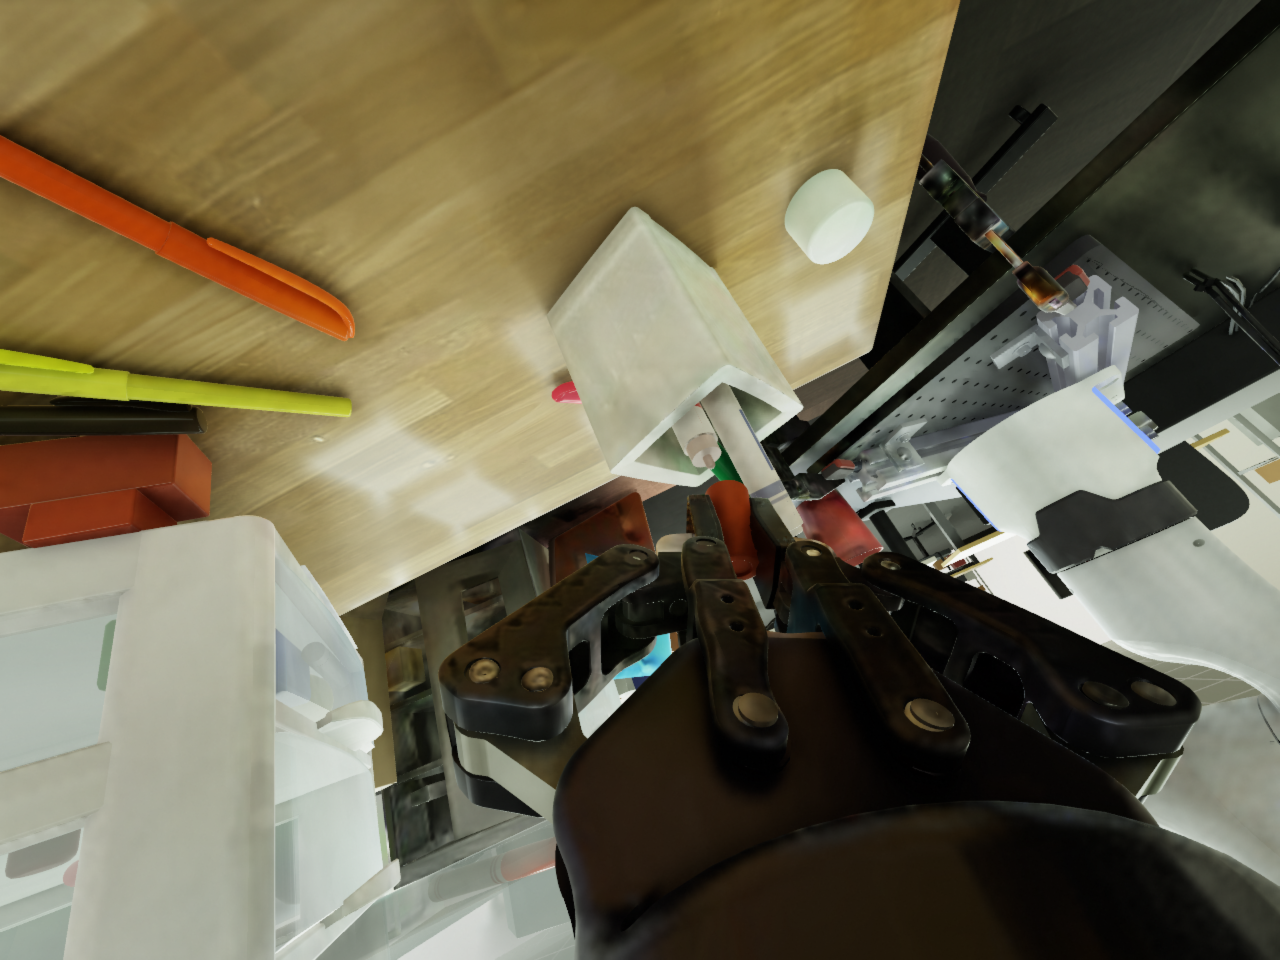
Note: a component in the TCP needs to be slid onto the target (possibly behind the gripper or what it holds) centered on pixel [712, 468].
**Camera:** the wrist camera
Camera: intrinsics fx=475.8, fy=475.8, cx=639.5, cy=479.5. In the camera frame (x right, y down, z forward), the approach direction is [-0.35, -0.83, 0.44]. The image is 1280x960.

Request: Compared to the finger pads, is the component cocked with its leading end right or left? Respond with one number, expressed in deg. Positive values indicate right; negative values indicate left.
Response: 0
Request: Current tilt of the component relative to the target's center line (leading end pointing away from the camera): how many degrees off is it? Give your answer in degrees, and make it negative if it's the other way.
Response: 26
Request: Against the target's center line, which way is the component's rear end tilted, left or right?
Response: Left
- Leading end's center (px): (726, 495)
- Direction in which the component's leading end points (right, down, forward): [0.02, -0.68, 0.73]
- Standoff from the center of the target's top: 12.3 mm
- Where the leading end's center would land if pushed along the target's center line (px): (712, 467)
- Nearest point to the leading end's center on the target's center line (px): (726, 495)
